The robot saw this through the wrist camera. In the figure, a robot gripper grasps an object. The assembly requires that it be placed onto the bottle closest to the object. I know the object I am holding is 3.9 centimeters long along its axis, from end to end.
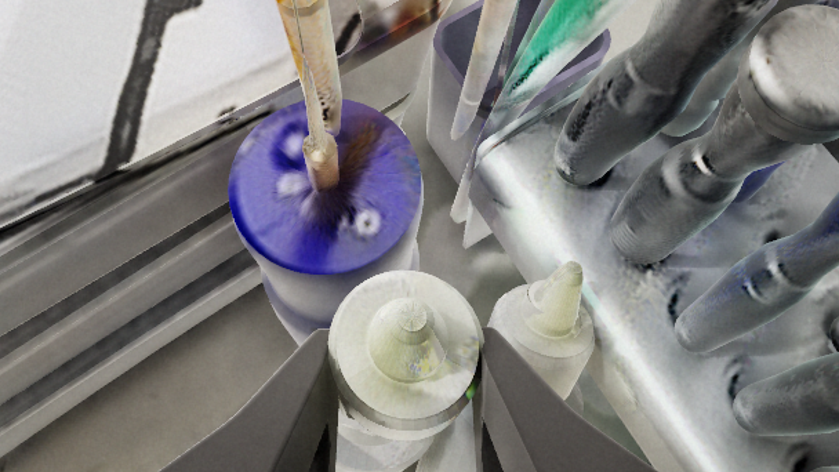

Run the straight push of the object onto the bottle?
No. Swing the object's top 3° down in the image, pivoting on its leading end. Shift the object 7 mm left. Then slide it straight on.
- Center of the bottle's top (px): [367, 387]
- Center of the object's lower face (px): [402, 371]
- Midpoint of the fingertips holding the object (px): [405, 359]
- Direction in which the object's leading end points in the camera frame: [-0.01, 0.34, 0.94]

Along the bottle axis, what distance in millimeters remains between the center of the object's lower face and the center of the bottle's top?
Can't tell exactly from nearly end-on: roughly 28 to 44 mm. A look from the side would settle it.
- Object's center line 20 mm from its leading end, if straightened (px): [401, 354]
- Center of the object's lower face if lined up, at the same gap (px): [358, 367]
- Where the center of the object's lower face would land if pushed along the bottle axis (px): [402, 390]
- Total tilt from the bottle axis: 3°
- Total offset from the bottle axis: 7 mm
